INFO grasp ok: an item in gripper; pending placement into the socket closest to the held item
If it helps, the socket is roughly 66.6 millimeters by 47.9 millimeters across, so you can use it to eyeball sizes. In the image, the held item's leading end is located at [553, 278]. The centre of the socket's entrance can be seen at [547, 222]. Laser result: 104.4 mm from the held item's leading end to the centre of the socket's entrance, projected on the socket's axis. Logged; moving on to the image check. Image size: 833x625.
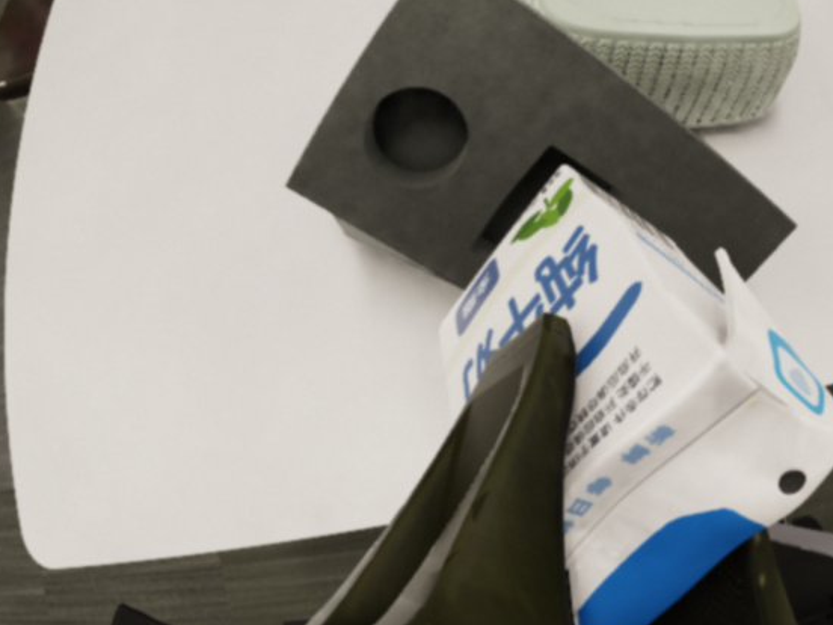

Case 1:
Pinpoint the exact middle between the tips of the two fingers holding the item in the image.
[628, 391]

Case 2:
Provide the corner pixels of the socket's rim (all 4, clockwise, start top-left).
[549, 140], [628, 197], [546, 296], [467, 249]

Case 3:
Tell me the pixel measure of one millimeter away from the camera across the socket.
1.9

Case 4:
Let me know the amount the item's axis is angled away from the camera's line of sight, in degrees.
25 degrees

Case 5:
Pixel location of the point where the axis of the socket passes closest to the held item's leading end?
[574, 343]

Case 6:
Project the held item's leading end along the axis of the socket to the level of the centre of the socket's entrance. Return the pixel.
[531, 174]

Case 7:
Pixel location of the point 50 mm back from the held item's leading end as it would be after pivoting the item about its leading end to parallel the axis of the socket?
[573, 374]

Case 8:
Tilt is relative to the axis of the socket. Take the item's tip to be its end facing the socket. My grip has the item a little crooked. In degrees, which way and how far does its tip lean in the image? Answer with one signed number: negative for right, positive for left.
5°

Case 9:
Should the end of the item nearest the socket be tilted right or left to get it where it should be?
right

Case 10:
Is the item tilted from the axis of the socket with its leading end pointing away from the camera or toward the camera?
away

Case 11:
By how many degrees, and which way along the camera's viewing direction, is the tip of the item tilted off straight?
3° away from the camera

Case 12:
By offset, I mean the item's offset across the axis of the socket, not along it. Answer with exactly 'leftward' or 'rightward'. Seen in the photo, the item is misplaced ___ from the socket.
leftward

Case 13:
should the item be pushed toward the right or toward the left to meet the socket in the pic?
toward the right

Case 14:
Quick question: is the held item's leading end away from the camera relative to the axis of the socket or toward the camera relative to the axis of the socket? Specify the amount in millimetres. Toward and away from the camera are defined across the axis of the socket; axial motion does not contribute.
toward, 25.8 mm
